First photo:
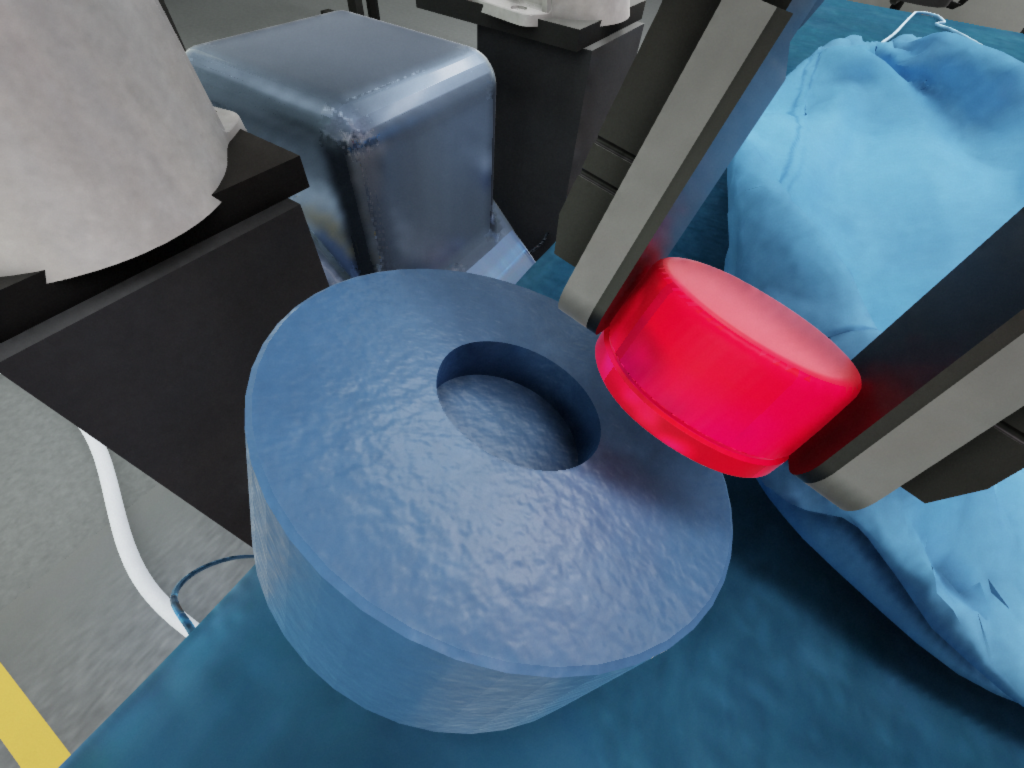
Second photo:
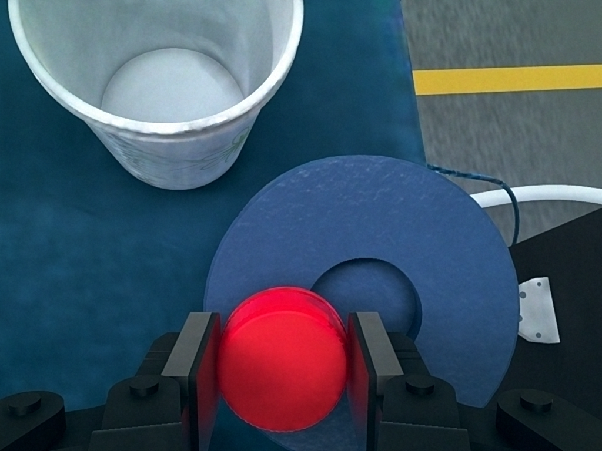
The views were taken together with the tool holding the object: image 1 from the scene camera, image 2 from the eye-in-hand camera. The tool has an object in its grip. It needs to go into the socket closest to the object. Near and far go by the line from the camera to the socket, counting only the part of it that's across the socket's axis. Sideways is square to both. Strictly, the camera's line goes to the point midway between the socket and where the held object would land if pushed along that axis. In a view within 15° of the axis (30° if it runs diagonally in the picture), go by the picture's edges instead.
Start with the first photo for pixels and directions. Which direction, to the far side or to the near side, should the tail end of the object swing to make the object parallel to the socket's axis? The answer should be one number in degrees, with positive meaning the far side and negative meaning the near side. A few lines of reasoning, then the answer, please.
If it were straight, the object would be seen about 63° from end-on
It's seen about 66° from end-on
Its tail end leans 66 - 63 = 3° to the far side, so its leading end points to the near side
So: -3

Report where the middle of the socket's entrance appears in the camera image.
(522, 397)

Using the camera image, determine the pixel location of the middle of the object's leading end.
(682, 395)

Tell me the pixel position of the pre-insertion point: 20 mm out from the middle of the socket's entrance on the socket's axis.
(568, 311)

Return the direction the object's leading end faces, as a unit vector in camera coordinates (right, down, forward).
[-0.39, 0.71, 0.58]

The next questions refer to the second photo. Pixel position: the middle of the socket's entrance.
(363, 315)

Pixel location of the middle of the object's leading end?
(284, 347)

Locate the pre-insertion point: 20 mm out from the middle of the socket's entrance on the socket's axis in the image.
(373, 335)

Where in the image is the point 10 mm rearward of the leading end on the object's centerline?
(284, 362)

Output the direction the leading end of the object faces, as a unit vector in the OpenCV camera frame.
[-0.01, -0.16, 0.99]

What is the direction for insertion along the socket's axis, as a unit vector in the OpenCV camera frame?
[-0.03, -0.11, 0.99]

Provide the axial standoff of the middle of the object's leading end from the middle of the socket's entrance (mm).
17.5

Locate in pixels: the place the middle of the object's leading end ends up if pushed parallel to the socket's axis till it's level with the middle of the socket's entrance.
(284, 328)

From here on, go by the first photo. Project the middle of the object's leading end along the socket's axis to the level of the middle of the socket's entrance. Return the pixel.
(625, 461)

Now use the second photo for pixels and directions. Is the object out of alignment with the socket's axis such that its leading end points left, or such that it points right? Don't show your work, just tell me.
right

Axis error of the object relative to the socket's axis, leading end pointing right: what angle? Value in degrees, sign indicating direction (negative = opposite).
2
